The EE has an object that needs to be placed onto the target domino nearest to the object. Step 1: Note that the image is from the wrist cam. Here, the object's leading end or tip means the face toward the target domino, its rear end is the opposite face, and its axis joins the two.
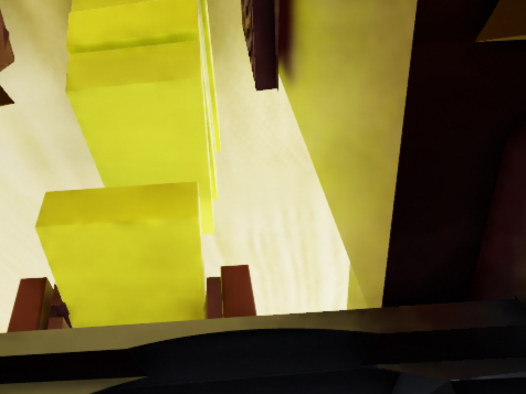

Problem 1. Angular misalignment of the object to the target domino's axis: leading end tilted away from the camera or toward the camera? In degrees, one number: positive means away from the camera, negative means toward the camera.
20
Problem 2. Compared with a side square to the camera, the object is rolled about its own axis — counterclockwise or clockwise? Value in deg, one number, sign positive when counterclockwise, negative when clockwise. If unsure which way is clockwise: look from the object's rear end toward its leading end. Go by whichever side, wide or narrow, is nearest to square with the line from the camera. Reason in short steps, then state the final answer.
Across its leading end, its midline runs from [83, 305] to [206, 299]
Square to the camera, that would run from [81, 297] to [206, 307]
So it's rolled about 11° counterclockwise
Answer: 11
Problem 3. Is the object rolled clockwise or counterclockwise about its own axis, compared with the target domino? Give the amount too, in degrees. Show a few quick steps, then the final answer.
Across its leading end, its midline runs from [83, 305] to [206, 299]
Matched to the target domino, that would run from [83, 305] to [206, 298]
So it's rolled about 1° clockwise
Answer: clockwise, 1°
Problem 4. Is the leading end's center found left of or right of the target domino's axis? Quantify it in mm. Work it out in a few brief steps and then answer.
Leading end at [144, 302], target domino at [154, 177]
Gap along the axis ≈ 26.0 mm
Pushed straight on, it lands at [145, 168]
Its miss has a component of 9.3 px left
Scale that way ≈ 5.51 px/mm
Offset = 9.3 / 5.51 = 1.7 mm
Answer: left, 1.7 mm
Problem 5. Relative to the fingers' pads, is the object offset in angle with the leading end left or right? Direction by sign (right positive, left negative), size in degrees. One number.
0
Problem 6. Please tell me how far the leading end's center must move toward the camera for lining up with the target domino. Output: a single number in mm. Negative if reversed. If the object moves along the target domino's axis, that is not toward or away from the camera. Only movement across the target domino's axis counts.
-2.7
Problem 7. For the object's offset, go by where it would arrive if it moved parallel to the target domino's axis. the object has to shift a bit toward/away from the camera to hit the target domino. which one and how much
away, 2.7 mm
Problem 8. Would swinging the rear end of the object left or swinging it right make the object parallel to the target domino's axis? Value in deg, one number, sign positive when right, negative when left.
3
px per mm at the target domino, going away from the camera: 3.3
